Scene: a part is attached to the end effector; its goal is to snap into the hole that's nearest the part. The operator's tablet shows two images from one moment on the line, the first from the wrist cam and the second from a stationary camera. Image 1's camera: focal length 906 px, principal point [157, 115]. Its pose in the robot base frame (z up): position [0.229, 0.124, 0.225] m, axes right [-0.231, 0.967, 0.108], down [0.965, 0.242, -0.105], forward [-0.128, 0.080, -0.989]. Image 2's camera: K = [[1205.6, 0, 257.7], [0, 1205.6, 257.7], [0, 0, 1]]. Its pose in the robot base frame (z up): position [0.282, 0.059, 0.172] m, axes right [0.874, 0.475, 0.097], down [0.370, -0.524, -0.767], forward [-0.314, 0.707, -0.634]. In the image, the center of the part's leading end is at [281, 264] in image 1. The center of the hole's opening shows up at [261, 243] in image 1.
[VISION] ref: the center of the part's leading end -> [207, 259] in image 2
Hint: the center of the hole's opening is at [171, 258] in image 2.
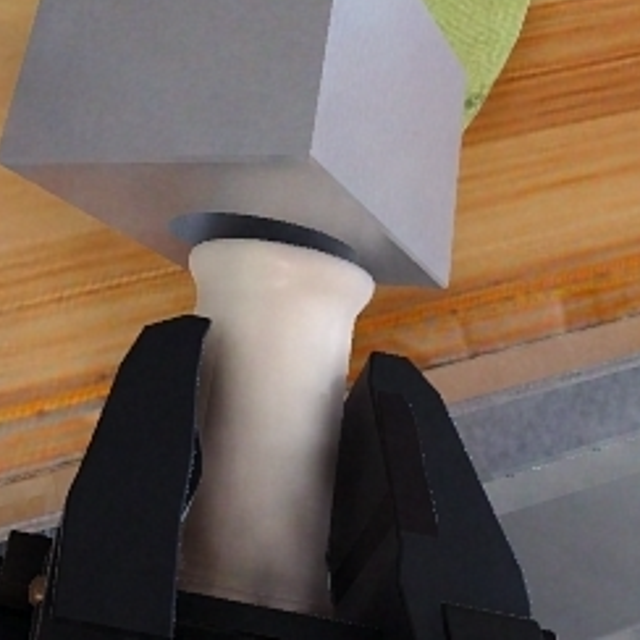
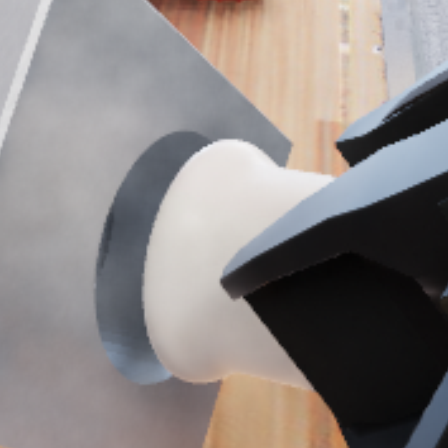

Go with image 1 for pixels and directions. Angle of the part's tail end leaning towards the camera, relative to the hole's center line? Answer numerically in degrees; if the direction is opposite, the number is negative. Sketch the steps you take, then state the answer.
If it were straight, the part would be seen about 77° from end-on
It's seen about 77° from end-on
Its tail end leans 77 - 77 = 0°
So: 0

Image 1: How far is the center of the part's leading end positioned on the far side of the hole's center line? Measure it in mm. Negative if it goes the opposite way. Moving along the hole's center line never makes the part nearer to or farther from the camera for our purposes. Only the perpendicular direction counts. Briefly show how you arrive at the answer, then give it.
Image 1: leading end at [281, 264], hole at [261, 243]
Image 2: leading end at [207, 259], hole at [171, 258]
Let g be the gap along the axis, d the offset away from image 1's camera, and s the offset to the right in image 1
s ≈ 3.7 mm
In image 1 it looks 2.8 mm out along the axis: 0.97 g + 0.25 d = 2.8
In image 2 it looks -0.8 mm across the axis (down is positive): 0.61 d - 0.79 s = -0.8
Solving: g = 2.0 mm, d = 3.5 mm
So: 3.5

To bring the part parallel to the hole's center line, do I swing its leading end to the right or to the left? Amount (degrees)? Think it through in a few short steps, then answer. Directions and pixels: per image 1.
Leading end at [281, 264]
30 mm back along its center line: [252, 454]
If it were straight, that would be at [252, 454]
The difference has a component of 0.6 px to the right
At about 6.6 px/mm, that's 0.6 / 6.6 = 0.1 mm
Its tail end leans asin(0.1 / 30) = 0° that way
So: 0°
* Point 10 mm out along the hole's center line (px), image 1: [251, 304]
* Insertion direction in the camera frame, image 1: [0.20, -0.91, 0.36]
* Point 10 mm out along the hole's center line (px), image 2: [243, 273]
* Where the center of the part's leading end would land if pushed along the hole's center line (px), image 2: [193, 256]
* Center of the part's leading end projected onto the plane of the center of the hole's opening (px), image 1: [283, 252]

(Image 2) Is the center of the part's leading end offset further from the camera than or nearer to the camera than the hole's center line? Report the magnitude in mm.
Further, 5.1 mm
